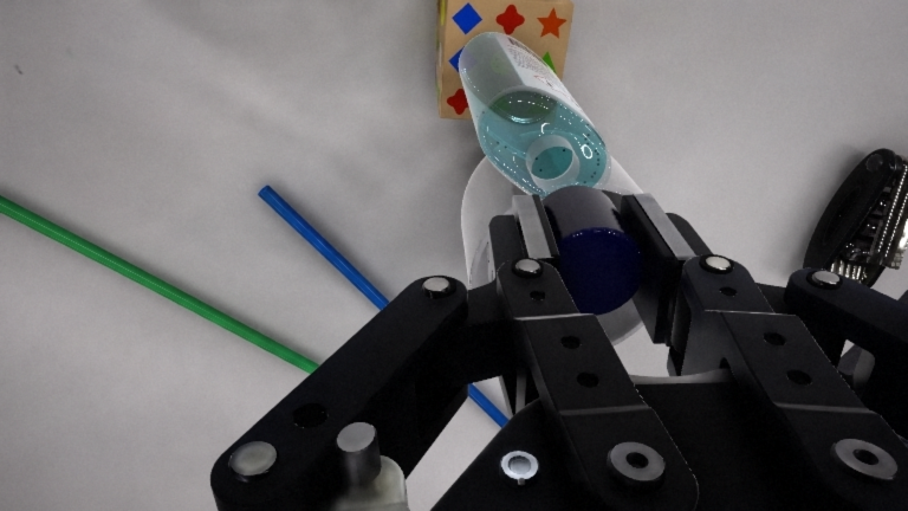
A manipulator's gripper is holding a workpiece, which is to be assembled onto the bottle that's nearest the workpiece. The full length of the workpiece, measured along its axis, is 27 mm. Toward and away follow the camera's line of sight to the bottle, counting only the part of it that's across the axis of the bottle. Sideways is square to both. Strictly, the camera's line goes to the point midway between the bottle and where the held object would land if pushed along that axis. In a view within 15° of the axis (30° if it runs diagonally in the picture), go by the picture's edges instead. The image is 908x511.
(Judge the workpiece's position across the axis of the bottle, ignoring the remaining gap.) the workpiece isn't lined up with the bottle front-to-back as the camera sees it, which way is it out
back, away from the camera
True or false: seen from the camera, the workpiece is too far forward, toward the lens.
False
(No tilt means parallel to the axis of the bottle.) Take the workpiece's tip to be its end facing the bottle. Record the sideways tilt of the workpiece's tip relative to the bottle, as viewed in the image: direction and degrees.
Right, 2°
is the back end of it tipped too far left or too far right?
left
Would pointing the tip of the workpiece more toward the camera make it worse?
No
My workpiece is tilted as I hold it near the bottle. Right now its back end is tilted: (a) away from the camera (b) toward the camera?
b
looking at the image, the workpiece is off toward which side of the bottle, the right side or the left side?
the left side
